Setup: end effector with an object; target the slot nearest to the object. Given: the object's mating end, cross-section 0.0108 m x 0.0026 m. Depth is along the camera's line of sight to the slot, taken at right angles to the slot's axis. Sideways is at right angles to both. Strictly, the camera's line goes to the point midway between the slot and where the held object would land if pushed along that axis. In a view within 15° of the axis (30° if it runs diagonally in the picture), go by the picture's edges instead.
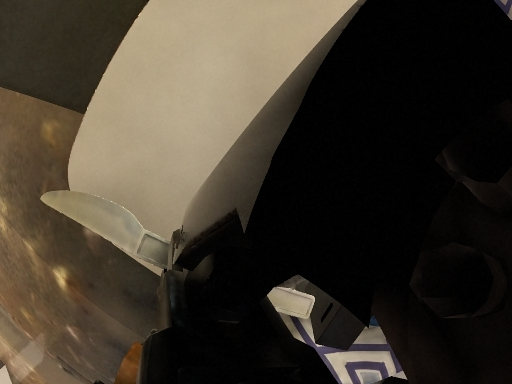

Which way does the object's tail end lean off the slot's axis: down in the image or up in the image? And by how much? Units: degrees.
0°
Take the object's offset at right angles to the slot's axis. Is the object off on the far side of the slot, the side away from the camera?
No
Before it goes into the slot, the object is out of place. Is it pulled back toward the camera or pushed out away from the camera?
Pulled back
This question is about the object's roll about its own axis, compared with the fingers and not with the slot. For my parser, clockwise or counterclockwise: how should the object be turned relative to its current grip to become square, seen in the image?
clockwise
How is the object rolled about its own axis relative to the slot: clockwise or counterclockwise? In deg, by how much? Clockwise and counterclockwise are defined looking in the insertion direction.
Counterclockwise, 28°
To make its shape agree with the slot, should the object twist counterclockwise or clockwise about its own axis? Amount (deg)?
Clockwise, 28°
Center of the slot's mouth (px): (326, 312)
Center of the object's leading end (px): (311, 308)
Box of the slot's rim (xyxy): [320, 302, 333, 323]
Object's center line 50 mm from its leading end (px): (198, 268)
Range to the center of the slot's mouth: 12.3 cm
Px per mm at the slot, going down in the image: 2.1
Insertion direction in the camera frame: [0.93, 0.37, 0.01]
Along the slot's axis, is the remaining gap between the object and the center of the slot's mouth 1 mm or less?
No
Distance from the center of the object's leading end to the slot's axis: 7.2 mm
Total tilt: 1°
